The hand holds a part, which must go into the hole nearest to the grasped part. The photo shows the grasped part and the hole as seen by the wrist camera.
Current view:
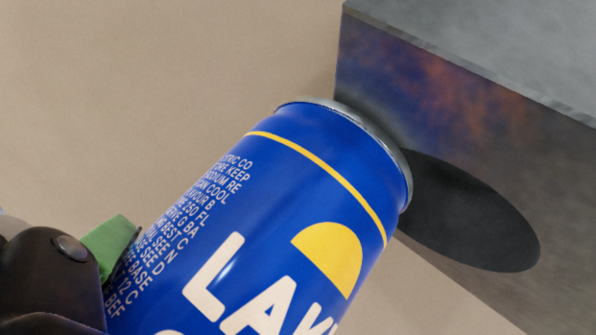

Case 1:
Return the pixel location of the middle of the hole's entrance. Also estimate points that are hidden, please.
(426, 211)
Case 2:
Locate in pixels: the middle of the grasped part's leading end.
(338, 156)
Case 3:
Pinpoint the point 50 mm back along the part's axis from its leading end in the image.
(236, 285)
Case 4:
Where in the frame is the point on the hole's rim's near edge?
(478, 178)
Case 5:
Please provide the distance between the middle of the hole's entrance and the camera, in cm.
9.7 cm
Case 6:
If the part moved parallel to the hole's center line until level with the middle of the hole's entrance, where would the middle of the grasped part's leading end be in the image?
(342, 151)
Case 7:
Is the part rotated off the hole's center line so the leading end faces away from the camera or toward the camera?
away
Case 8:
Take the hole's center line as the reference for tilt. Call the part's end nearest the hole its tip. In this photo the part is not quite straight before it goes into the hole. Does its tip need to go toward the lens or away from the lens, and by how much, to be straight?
Toward the lens, 4°
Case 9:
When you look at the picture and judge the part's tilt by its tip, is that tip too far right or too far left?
The tip is too far left.
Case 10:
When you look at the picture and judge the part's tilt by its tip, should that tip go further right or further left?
The tip should go further right.
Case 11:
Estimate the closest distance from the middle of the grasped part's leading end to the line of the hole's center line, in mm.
31.8 mm
